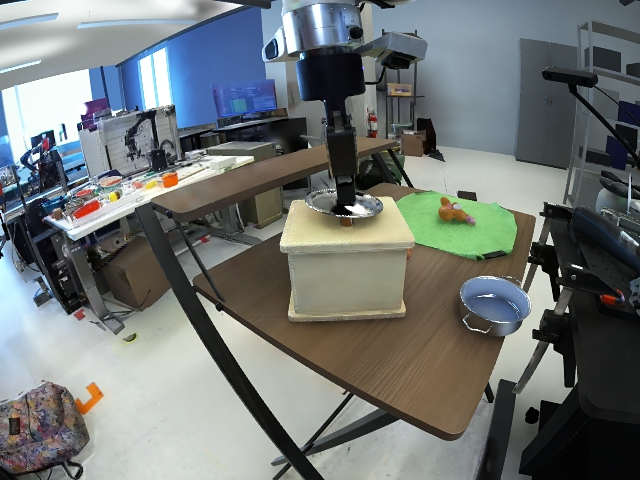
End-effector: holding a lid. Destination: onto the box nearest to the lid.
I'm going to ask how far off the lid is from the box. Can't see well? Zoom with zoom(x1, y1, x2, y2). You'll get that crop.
zoom(200, 120, 470, 390)
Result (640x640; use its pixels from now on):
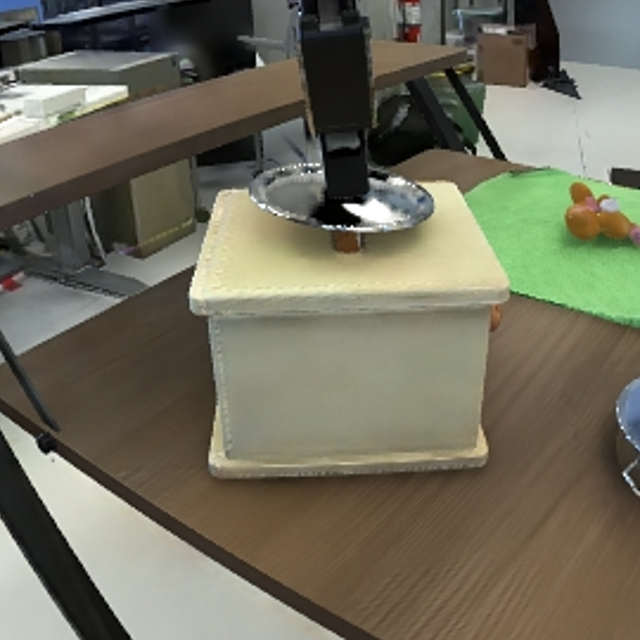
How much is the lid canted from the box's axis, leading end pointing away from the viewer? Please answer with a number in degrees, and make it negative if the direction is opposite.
0
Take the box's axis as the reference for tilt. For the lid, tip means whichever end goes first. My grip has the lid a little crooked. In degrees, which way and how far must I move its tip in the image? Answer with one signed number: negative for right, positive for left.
-6°
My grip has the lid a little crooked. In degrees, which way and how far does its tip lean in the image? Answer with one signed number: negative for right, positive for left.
6°
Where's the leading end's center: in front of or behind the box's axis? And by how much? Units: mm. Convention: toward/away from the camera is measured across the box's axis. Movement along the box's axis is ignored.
Hard to tell from this view: somewhere between 7.0 mm in front and 7.0 mm behind. A closer look or another angle would help.
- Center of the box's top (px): (343, 229)
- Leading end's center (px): (342, 198)
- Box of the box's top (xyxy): [185, 180, 514, 299]
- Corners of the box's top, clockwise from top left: (218, 189), (454, 180), (514, 286), (185, 299)
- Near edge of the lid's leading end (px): (342, 229)
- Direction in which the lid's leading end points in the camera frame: [-0.06, 0.89, 0.46]
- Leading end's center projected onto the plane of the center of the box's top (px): (342, 228)
